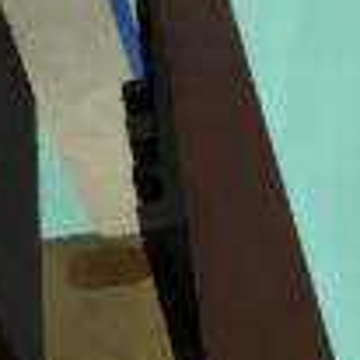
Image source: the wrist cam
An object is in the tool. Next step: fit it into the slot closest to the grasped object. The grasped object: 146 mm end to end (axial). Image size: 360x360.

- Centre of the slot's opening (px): (111, 267)
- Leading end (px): (138, 221)
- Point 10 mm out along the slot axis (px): (107, 238)
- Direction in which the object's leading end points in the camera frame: [0.18, 0.43, 0.88]
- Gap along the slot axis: 3 mm
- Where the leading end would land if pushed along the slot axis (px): (139, 229)
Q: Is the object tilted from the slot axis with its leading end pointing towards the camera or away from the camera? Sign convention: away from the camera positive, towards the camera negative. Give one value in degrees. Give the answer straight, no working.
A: 5
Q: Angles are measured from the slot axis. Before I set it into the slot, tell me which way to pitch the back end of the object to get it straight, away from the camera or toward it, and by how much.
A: Away from the camera by 5°
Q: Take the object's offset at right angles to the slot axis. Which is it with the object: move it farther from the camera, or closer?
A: Move it closer to the camera, 5 mm.
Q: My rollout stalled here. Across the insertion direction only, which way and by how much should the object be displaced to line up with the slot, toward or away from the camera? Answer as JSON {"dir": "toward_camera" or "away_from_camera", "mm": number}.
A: {"dir": "toward_camera", "mm": 5}
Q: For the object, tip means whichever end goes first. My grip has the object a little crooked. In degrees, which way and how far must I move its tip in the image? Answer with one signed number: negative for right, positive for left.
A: 5°
